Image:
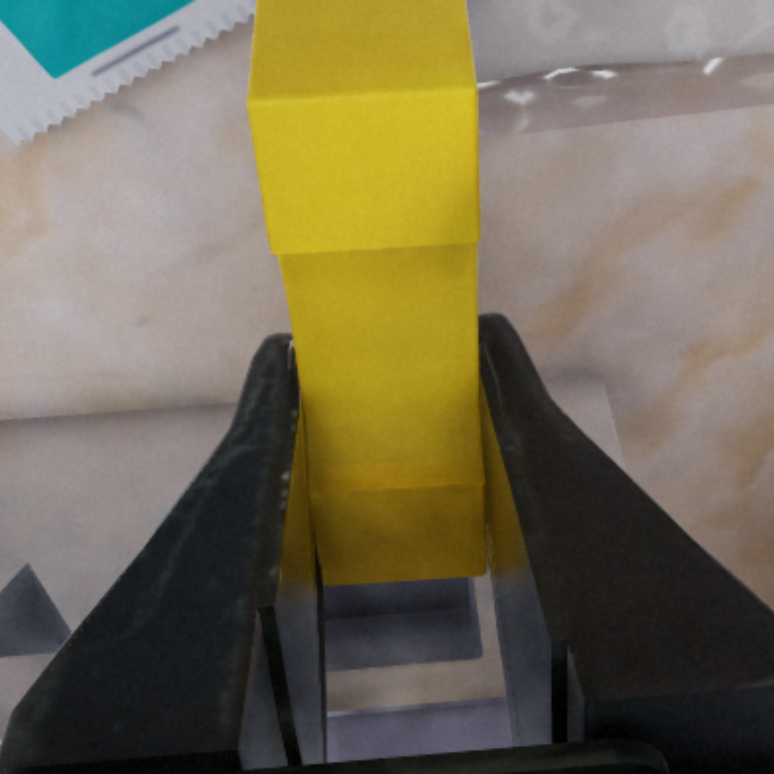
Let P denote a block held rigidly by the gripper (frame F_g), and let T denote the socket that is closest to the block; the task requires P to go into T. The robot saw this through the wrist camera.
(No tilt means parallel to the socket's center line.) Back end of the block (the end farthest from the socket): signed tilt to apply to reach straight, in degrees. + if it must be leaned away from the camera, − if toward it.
2°
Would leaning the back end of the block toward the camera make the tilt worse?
Yes
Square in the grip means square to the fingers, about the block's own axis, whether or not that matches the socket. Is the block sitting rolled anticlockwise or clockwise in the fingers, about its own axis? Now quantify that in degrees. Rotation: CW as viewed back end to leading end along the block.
1 degree clockwise
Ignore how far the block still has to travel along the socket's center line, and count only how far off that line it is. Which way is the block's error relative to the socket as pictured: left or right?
Right
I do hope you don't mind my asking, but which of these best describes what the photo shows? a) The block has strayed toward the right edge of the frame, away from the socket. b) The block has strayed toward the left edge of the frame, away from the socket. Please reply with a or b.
a
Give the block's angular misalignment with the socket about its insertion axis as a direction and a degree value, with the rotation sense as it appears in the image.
clockwise 2 deg
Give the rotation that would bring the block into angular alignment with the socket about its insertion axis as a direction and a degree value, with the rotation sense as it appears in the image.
anticlockwise 2 deg
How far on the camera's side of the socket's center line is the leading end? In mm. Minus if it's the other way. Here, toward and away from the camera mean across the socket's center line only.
+6
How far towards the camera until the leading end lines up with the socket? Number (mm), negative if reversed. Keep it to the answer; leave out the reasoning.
-6
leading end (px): [402, 514]
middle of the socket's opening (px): [393, 592]
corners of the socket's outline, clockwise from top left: [310, 532], [466, 519], [483, 658], [312, 673]
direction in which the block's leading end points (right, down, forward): [0.03, 0.69, 0.72]
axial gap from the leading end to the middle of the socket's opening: 24 mm
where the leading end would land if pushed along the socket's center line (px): [410, 618]
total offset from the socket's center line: 6 mm
